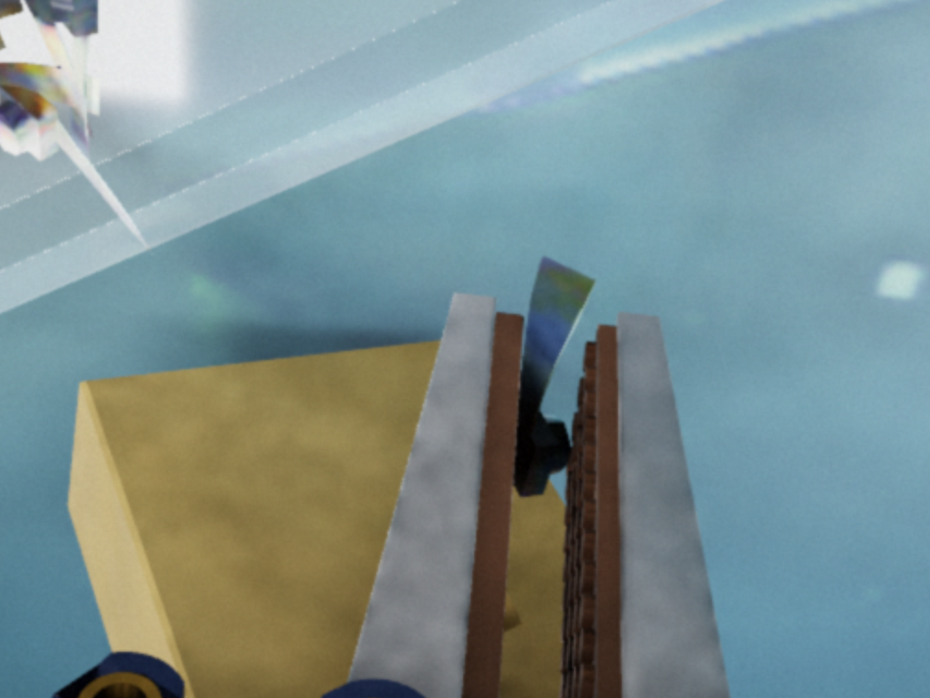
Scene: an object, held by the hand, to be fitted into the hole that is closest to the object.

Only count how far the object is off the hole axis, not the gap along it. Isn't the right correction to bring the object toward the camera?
Yes

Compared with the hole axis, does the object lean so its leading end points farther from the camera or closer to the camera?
Farther
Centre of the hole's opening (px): (458, 597)
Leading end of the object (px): (528, 471)
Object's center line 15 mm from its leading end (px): (558, 369)
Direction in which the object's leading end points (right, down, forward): [-0.21, 0.80, 0.56]
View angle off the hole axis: 44°
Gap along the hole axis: 16.5 mm
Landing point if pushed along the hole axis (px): (497, 576)
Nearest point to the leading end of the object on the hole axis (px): (487, 490)
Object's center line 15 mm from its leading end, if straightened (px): (558, 367)
